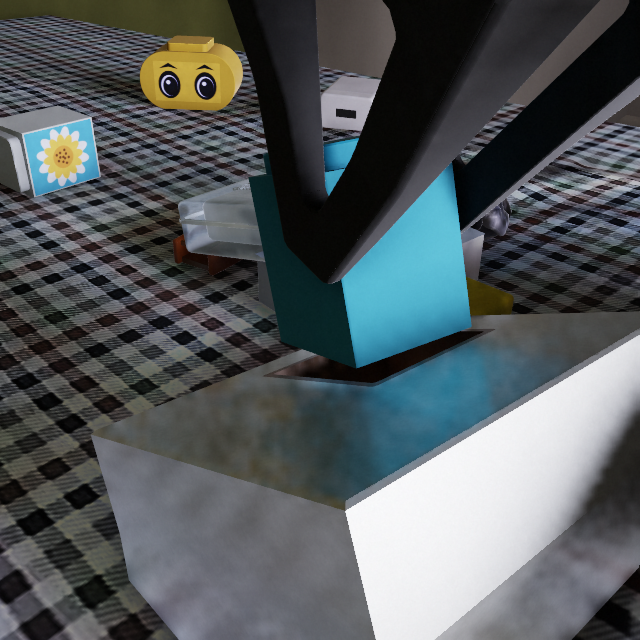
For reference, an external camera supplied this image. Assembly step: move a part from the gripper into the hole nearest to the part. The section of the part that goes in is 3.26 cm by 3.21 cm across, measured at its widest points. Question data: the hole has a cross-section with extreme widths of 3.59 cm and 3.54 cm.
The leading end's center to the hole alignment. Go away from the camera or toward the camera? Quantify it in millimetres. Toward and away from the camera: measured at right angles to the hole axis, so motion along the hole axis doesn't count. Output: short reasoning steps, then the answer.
Leading end at (373, 335), hole at (376, 353)
Gap along the axis ≈ 4.2 mm
Pushed straight in, it lands at (377, 352)
Its miss has a component of 0.2 px away from the camera
Scale that way ≈ 0.97 px/mm
Offset = 0.2 / 0.97 = 0.2 mm
Answer: 0.2 mm toward

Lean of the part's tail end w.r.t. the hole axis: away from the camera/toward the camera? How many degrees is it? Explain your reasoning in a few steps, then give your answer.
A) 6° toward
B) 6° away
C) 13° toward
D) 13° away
If it were straight, the part would be seen about 79° from end-on
It's seen about 73° from end-on
Its tail end leans 79 - 73 = 6° toward the camera, so its leading end points away from the camera
Answer: A

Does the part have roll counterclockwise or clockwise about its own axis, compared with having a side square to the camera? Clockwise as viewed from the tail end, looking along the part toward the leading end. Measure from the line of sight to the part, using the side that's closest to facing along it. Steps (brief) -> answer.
Across its leading end, its midline runs from (314, 355) to (427, 316)
Square to the camera, that would run from (303, 344) to (444, 325)
So it's rolled about 35° counterclockwise
Answer: Counterclockwise

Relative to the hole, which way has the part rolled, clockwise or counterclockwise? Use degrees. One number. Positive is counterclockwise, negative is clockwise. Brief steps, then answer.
Across its leading end, its midline runs from (314, 355) to (427, 316)
Matched to the hole, that would run from (320, 357) to (420, 315)
So it's rolled about 8° clockwise
Answer: -8

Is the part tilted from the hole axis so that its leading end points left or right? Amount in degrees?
4° left

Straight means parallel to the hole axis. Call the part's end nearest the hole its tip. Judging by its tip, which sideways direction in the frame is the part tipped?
Left

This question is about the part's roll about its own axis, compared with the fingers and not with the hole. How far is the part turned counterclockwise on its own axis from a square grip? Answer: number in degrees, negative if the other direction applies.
-7

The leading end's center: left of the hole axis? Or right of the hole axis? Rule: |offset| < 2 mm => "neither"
neither
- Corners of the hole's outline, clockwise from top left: (270, 374), (378, 331), (487, 330), (374, 383)
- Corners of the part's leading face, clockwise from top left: (278, 343), (386, 308), (474, 326), (356, 370)
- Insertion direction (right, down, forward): [0.22, 0.96, 0.16]
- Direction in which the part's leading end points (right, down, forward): [0.15, 0.95, 0.26]
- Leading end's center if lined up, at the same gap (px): (372, 335)
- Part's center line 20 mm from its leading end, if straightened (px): (354, 249)
